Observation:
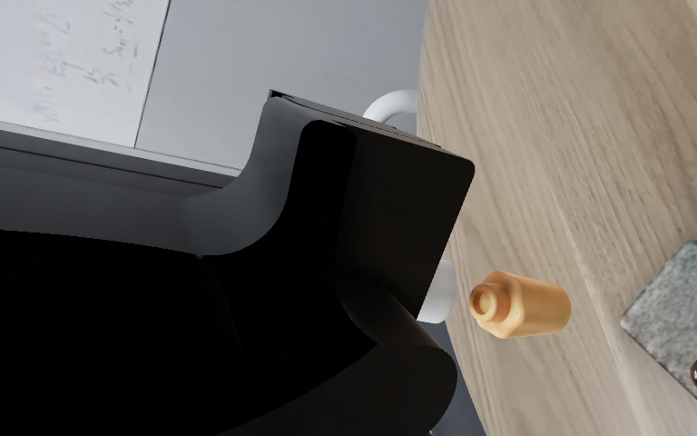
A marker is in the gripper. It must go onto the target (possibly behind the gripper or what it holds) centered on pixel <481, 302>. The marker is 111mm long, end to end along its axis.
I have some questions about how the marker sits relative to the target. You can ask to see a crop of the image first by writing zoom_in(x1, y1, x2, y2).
zoom_in(380, 220, 500, 340)
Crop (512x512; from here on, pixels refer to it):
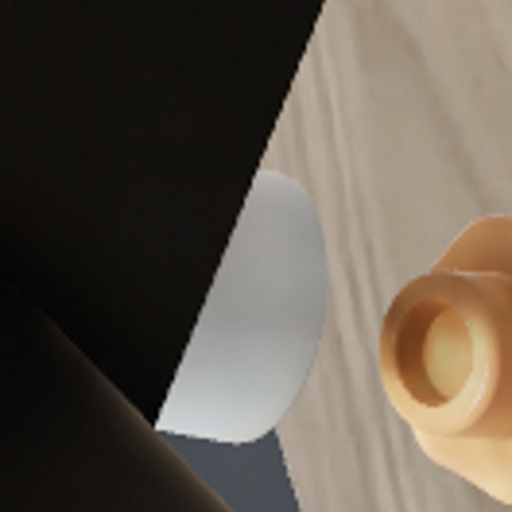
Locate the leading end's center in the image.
[254, 306]
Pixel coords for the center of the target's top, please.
[432, 351]
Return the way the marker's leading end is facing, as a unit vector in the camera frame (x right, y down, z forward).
[0.93, 0.23, 0.30]
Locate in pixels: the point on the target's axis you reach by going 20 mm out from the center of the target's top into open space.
[193, 332]
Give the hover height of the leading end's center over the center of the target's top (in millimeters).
12.5
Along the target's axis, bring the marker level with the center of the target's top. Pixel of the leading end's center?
[397, 319]
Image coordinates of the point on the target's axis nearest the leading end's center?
[287, 340]
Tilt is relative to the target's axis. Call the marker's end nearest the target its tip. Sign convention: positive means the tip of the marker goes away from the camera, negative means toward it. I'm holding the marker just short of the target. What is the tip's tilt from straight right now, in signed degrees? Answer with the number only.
-10
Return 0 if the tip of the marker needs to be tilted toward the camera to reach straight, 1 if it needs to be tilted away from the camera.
1
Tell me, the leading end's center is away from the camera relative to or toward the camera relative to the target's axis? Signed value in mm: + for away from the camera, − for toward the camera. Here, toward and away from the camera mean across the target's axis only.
3.3
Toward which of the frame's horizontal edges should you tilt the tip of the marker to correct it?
Toward the top edge
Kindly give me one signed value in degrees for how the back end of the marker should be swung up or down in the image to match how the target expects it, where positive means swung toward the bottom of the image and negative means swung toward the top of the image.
+6°
